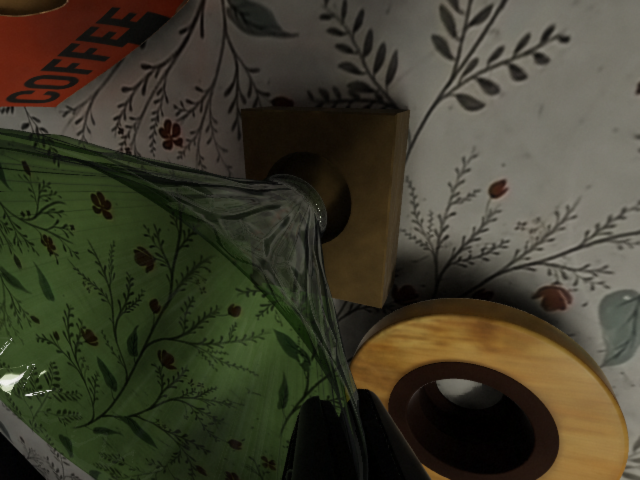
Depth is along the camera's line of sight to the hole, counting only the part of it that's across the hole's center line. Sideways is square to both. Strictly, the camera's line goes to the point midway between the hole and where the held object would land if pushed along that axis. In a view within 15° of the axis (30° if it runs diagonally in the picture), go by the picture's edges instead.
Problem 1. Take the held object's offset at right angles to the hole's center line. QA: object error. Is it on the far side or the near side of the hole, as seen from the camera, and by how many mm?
Far side, 4.3 mm
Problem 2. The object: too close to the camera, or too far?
Too far
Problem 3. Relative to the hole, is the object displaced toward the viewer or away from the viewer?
Away from the viewer
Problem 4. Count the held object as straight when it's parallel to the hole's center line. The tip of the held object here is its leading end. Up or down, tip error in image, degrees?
Up 8°
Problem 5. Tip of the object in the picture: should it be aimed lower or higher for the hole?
lower
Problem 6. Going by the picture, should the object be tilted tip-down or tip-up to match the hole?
tip-down
